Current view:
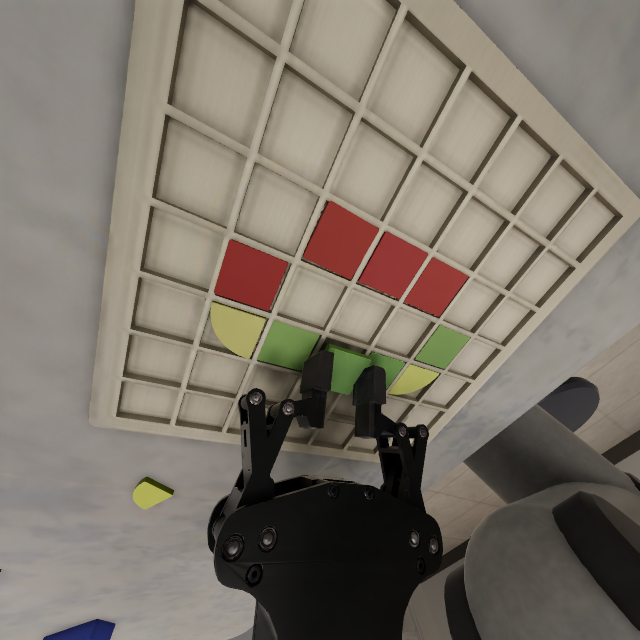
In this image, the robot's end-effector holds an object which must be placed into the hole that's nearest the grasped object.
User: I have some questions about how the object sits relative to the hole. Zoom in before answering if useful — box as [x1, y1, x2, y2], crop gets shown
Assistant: [260, 310, 390, 440]
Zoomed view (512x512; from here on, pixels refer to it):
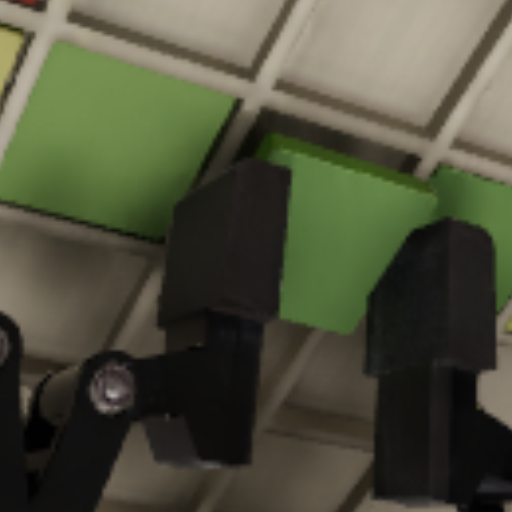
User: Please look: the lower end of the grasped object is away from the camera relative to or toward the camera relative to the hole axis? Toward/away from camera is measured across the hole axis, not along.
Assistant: Toward
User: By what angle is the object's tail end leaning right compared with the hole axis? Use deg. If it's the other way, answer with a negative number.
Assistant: +1
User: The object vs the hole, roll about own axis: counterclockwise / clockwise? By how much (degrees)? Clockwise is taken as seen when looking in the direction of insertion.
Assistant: 0°
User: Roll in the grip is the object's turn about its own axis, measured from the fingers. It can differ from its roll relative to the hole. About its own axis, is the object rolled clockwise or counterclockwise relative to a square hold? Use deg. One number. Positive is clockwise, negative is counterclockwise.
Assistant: 0
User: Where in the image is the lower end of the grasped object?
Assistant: (308,230)
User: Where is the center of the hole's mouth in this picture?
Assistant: (302,204)
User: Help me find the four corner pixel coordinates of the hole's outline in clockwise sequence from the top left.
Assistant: (261,105), (424,156), (338,290), (181,251)
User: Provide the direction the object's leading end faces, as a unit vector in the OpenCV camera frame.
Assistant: [-0.17, -0.47, 0.87]
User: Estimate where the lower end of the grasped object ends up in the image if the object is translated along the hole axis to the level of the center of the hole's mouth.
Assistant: (296,196)
